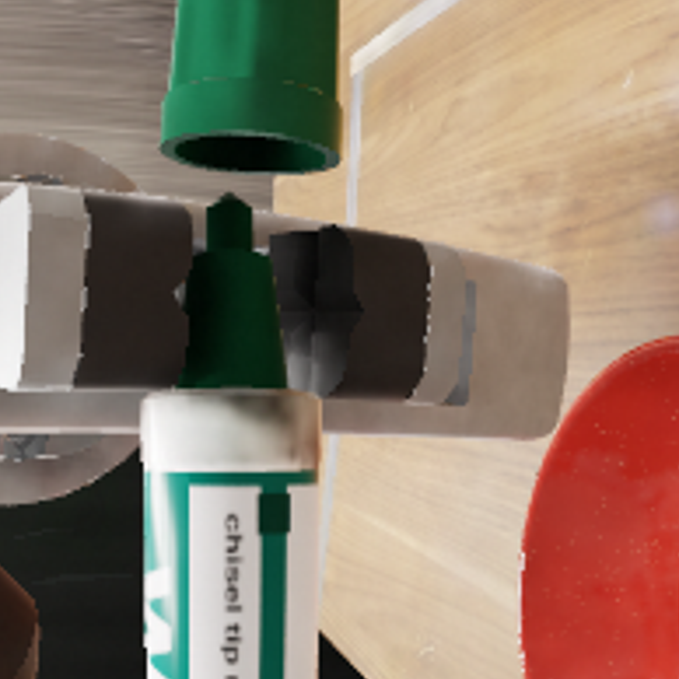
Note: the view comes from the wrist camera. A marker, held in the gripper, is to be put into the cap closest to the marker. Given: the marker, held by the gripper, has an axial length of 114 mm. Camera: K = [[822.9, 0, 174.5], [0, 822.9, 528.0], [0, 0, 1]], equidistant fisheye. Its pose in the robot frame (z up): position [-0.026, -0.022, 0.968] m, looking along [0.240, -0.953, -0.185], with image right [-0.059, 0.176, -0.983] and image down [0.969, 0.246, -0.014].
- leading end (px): (228, 190)
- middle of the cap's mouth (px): (250, 155)
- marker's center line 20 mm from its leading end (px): (231, 394)
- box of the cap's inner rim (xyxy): [173, 134, 327, 172]
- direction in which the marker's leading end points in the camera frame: [-0.01, -1.00, -0.09]
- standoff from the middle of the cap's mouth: 3.8 mm
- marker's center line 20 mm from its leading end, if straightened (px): (215, 394)
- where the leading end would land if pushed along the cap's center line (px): (231, 153)
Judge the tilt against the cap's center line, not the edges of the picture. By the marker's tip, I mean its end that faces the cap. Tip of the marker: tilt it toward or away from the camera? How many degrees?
Toward, 6.8°
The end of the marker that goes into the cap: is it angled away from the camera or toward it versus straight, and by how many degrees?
Away from the camera, 6.8°
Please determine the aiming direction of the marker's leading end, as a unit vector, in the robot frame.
[-0.99, -0.16, 0.04]
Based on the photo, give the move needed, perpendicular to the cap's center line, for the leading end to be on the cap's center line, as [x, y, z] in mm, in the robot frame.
[0.0, 0.4, -1.8]
